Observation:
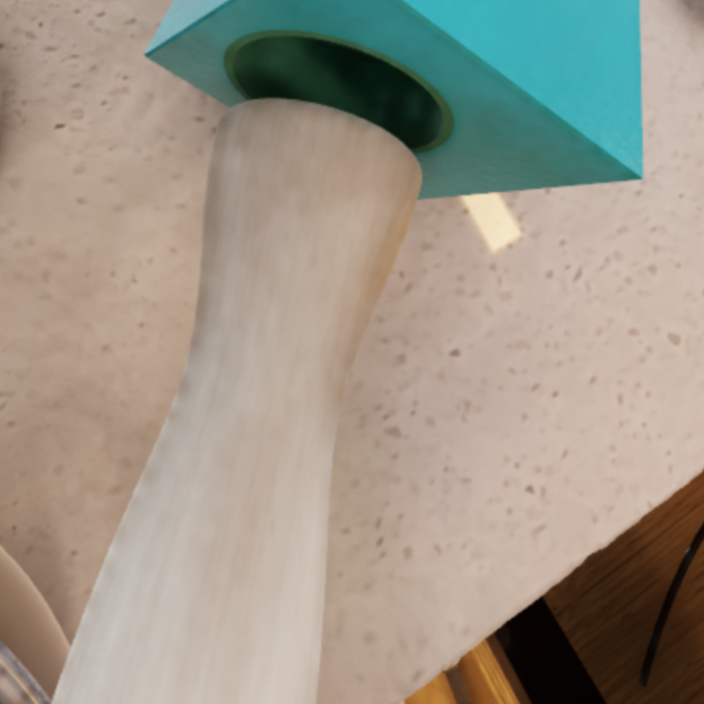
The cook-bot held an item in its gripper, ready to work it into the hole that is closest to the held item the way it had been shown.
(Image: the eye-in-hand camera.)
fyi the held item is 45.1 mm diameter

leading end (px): (320, 141)
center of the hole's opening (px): (333, 98)
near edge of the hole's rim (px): (349, 46)
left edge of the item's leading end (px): (226, 114)
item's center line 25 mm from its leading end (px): (290, 260)
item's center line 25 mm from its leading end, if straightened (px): (284, 258)
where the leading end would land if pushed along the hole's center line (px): (328, 113)

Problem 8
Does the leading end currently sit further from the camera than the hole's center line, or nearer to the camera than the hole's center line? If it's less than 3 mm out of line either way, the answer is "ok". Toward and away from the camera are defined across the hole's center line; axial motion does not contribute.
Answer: further

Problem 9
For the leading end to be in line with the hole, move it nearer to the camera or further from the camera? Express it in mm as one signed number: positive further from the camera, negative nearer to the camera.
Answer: -8.3

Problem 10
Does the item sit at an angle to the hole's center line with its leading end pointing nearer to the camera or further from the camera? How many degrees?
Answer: 0°

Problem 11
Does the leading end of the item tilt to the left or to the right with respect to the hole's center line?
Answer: left

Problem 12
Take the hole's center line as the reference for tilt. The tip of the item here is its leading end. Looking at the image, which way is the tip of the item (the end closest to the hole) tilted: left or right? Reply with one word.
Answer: left
